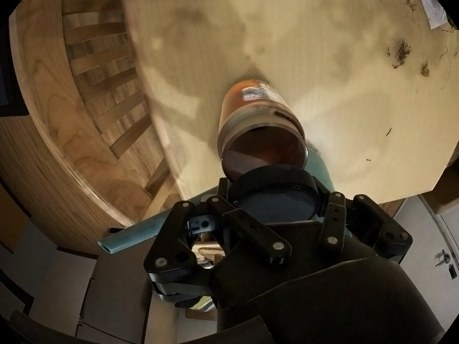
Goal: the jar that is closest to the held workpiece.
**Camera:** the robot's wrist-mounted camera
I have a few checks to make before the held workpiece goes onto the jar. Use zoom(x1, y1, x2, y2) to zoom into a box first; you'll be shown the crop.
zoom(180, 70, 340, 230)
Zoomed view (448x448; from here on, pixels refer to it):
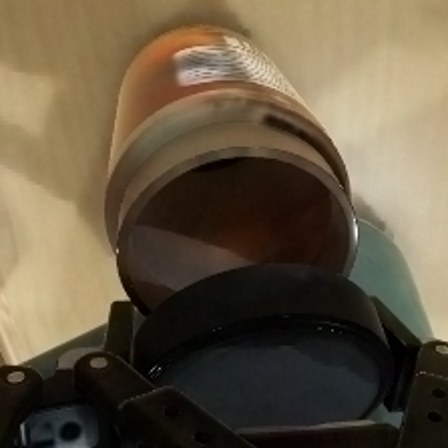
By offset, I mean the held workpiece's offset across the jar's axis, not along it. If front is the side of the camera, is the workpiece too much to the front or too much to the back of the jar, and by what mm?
Too much to the back, 29.8 mm.
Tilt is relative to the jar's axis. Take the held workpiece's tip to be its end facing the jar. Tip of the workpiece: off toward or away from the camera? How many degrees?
Toward, 5°
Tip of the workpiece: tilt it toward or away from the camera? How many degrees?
Away, 5°
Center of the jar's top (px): [240, 259]
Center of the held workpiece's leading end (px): [257, 356]
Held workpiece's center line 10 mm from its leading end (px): [262, 384]
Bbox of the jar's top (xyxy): [115, 146, 359, 346]
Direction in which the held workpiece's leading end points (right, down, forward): [0.00, -0.70, 0.71]
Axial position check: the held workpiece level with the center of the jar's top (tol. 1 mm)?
No
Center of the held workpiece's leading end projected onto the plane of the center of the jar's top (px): [253, 336]
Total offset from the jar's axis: 29.8 mm
